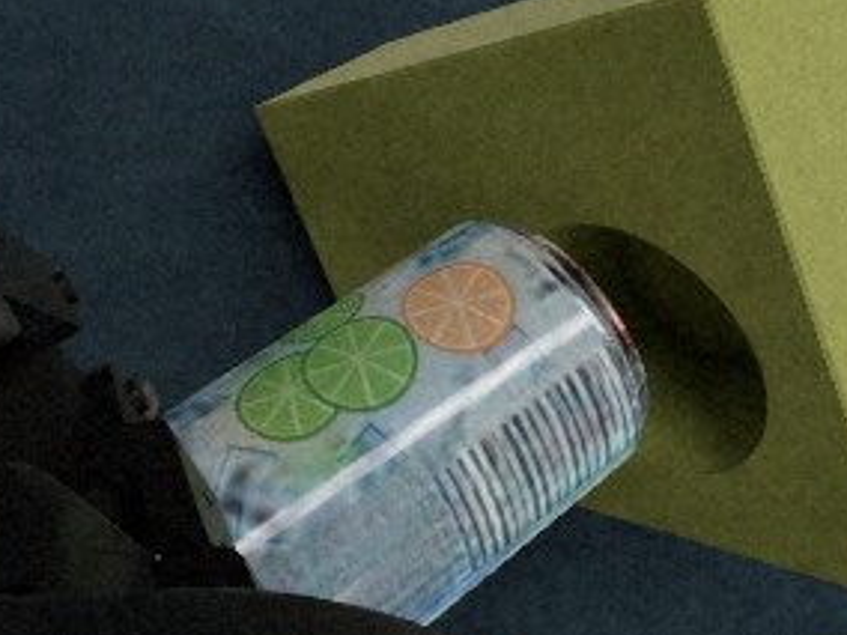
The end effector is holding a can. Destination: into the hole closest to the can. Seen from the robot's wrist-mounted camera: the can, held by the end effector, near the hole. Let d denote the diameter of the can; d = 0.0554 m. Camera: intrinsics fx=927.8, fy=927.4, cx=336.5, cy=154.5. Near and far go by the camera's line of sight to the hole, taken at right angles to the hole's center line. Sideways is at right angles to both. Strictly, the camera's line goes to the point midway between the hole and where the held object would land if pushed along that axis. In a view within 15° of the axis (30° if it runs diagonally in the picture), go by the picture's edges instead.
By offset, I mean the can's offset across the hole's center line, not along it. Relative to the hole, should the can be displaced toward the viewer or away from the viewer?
Toward the viewer
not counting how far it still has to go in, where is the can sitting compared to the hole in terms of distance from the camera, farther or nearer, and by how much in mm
farther, 2.6 mm
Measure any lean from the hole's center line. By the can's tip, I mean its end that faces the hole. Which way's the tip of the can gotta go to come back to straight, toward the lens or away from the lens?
Away
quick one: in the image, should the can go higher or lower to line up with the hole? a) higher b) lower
b
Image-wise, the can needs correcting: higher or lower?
Lower
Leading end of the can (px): [553, 325]
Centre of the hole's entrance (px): [629, 350]
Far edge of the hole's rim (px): [565, 399]
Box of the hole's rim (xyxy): [517, 224, 767, 474]
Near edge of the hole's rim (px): [709, 287]
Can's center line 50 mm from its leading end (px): [356, 469]
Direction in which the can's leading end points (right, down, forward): [0.81, -0.47, 0.35]
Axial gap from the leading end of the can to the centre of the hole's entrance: 8.1 mm
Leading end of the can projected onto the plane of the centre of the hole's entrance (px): [577, 306]
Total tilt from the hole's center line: 11.3°
